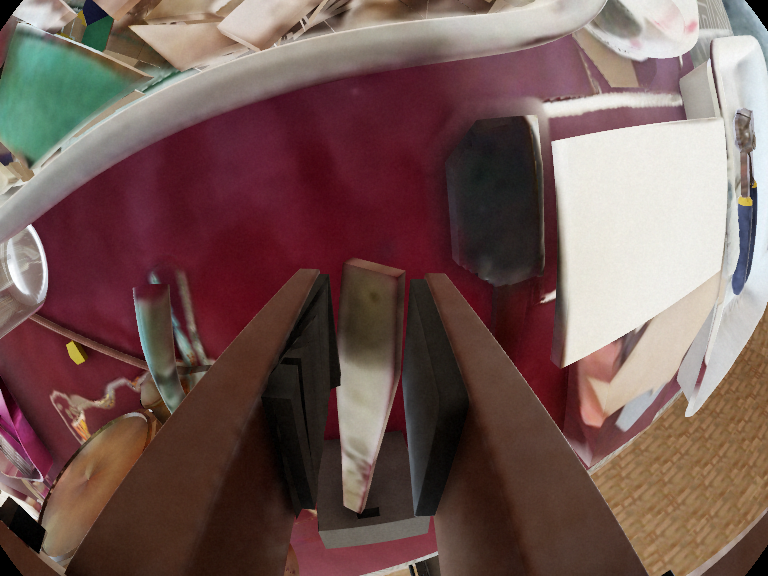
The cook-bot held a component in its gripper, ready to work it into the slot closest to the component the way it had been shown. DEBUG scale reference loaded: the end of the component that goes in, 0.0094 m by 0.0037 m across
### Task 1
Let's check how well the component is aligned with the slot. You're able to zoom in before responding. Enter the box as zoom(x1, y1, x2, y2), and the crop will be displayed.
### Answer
zoom(300, 440, 400, 540)
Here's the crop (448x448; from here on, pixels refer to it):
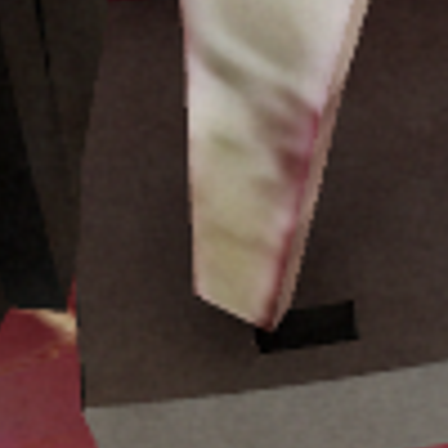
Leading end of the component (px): (242, 300)
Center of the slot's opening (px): (305, 327)
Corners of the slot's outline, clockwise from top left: (249, 315), (353, 300), (362, 339), (256, 354)
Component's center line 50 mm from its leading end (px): (260, 51)
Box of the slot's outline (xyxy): [249, 300, 362, 354]
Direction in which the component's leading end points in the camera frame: [-0.10, 0.88, 0.47]
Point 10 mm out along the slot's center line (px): (298, 280)
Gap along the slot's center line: 4.7 mm
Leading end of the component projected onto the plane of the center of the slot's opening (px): (246, 322)
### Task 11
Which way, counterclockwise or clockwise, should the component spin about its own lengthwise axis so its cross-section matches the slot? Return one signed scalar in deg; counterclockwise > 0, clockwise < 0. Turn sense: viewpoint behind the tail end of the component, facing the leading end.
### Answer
38
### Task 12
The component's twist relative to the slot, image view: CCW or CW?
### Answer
CW
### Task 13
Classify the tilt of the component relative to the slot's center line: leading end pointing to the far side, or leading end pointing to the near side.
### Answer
Far side
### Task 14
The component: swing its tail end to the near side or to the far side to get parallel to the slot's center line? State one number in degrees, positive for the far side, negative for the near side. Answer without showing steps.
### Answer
9
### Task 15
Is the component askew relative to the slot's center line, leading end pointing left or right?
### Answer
Left
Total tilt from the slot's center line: 11°
